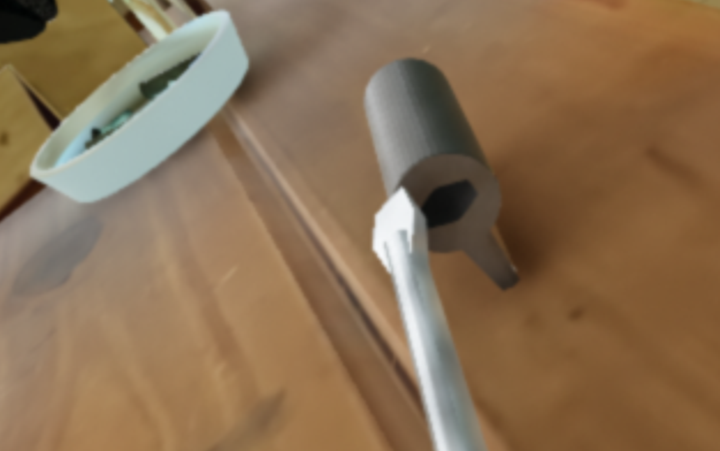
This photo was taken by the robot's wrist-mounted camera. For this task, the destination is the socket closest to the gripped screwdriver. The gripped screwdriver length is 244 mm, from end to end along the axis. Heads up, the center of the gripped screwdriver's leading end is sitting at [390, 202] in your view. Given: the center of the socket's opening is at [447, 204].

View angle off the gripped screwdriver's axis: 26 deg
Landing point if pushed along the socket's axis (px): [389, 198]
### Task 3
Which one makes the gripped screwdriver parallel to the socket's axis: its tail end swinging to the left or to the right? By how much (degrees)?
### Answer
0 deg
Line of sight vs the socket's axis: 27 deg
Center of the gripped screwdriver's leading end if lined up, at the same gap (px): [448, 208]
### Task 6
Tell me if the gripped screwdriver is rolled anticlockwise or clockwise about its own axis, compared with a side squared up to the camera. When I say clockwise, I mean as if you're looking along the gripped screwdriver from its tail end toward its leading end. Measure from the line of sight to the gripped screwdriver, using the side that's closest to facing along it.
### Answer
Anticlockwise
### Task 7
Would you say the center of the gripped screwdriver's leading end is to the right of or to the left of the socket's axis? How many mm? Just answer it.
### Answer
Left, 9 mm
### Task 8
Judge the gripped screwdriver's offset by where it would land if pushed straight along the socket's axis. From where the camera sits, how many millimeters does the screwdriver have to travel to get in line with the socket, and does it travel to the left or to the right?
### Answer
9 mm, to the right
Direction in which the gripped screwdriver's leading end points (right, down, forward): [-0.19, -0.42, 0.89]
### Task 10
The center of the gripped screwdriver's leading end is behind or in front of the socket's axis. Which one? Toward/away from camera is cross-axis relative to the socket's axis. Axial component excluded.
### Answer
In front
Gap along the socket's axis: 2 mm
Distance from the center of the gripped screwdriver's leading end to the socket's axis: 10 mm
